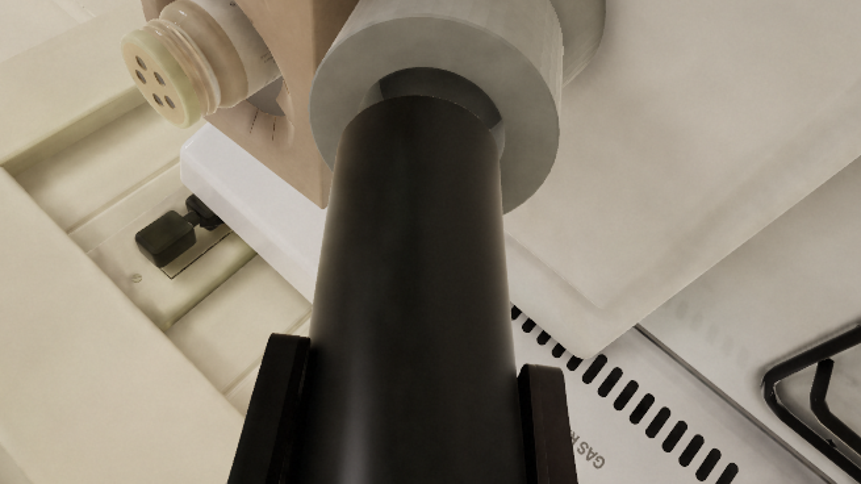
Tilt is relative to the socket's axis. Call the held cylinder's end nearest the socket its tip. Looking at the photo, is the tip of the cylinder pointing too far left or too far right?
It's pointing too far left.
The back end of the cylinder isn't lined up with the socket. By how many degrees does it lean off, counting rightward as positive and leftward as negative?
+9°
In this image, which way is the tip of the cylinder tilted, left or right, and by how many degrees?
Left, 9 degrees
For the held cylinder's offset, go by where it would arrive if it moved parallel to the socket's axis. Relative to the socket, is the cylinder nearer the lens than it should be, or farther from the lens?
Nearer
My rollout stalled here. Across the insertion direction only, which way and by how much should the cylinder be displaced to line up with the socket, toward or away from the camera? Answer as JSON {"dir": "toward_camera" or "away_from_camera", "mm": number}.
{"dir": "away_from_camera", "mm": 4.6}
